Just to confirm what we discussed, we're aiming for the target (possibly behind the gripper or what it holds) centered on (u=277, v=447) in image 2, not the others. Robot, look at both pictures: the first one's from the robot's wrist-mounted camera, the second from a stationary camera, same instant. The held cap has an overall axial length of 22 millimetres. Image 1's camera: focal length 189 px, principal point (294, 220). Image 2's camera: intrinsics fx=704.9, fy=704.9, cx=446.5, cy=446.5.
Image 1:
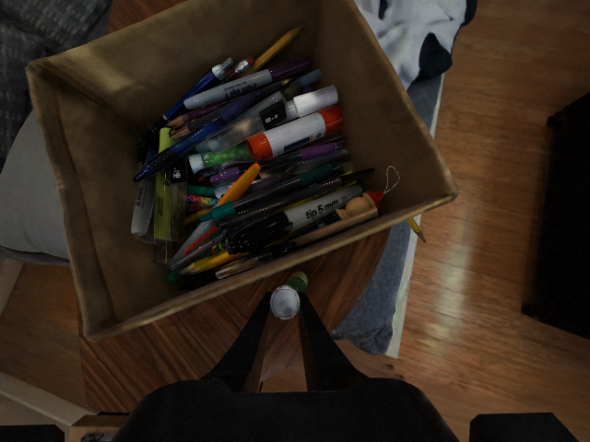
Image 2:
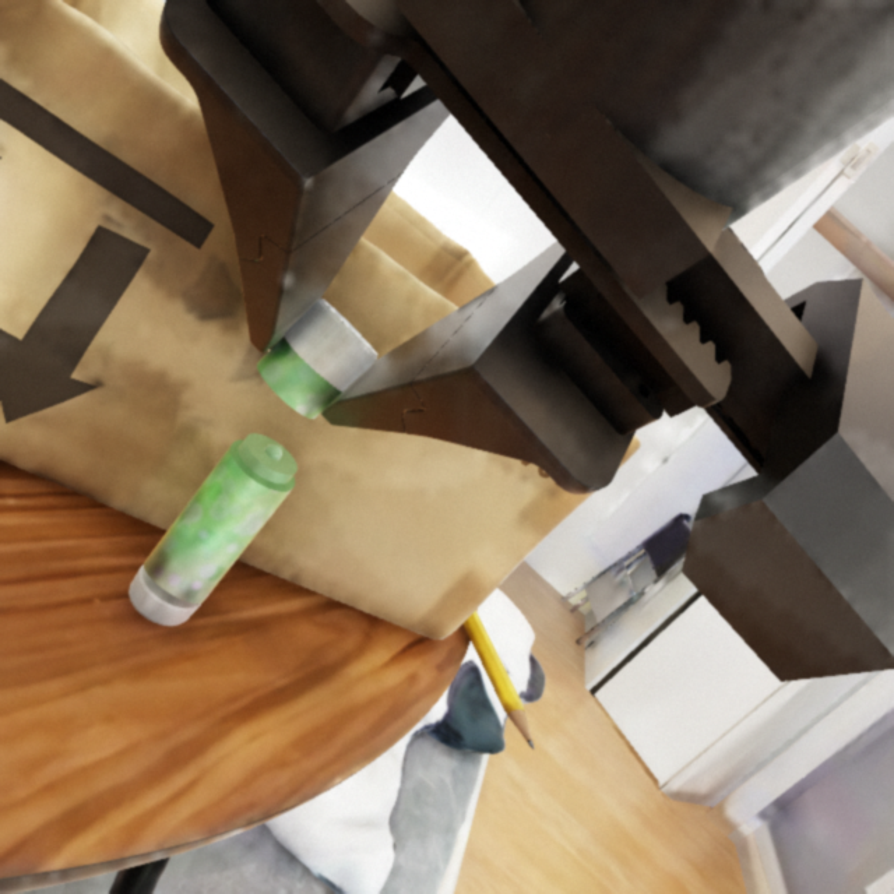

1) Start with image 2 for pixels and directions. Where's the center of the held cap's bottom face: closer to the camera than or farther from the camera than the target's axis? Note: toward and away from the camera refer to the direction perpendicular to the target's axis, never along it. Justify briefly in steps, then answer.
Image 2: leading end at (286, 390), target at (277, 447)
Image 1: leading end at (285, 298), target at (295, 289)
Let g be the gap along the axis, d the offset away from image 2's camera, and s the offset to the right in image 2
s ≈ -6.6 mm
In image 2 it looks 11.9 mm out along the axis: 0.9 g + 0.43 d + 0.01 s = 11.9
In image 1 it looks 7.7 mm out along the axis: 0.24 g - 0.94 d - 0.26 s = 7.7
Solving: g = 14.6 mm, d = -2.6 mm
=> closer

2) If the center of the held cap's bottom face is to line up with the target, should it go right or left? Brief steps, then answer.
Leading end at (286, 390), target at (277, 447)
Gap along the axis ≈ 14.6 mm
Pushed straight on, it lands at (252, 434)
Its miss has a component of 27.4 px left
Scale that way ≈ 4.17 px/mm
Offset = 27.4 / 4.17 = 6.6 mm
=> right

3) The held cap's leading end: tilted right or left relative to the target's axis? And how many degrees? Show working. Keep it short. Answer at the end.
Leading end at (286, 390)
20 mm back along its center line: (347, 332)
If it were straight, that would be at (337, 326)
The difference has a component of 11.0 px right
At about 4.45 px/mm, that's 11.0 / 4.45 = 2.5 mm
Its back end leans asin(2.5 / 20) = 7° that way, so its leading end points left
=> left, 7 degrees

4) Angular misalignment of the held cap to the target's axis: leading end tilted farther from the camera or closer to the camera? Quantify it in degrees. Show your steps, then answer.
Leading end at (286, 390)
20 mm back along its center line: (347, 332)
If it were straight, that would be at (337, 326)
The difference has a component of 2.9 px farther from the camera
At about 1.13 px/mm, that's 2.9 / 1.13 = 2.6 mm
Its back end leans asin(2.6 / 20) = 7° that way, so its leading end points closer to the camera
=> closer, 7 degrees

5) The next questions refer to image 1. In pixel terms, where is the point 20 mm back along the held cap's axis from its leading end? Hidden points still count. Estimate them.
(285, 303)

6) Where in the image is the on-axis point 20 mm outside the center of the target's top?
(293, 296)

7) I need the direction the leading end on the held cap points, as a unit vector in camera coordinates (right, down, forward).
[-0.06, 0.25, 0.97]

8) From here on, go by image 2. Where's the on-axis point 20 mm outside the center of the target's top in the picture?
(324, 388)

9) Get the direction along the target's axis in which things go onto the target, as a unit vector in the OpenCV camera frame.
[-0.64, 0.71, 0.29]

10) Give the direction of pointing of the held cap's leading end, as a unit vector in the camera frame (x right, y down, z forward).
[-0.73, 0.67, 0.14]

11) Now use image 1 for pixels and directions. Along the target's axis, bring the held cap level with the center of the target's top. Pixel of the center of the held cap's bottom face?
(287, 293)

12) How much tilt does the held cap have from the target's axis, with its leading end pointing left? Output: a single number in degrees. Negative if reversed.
7
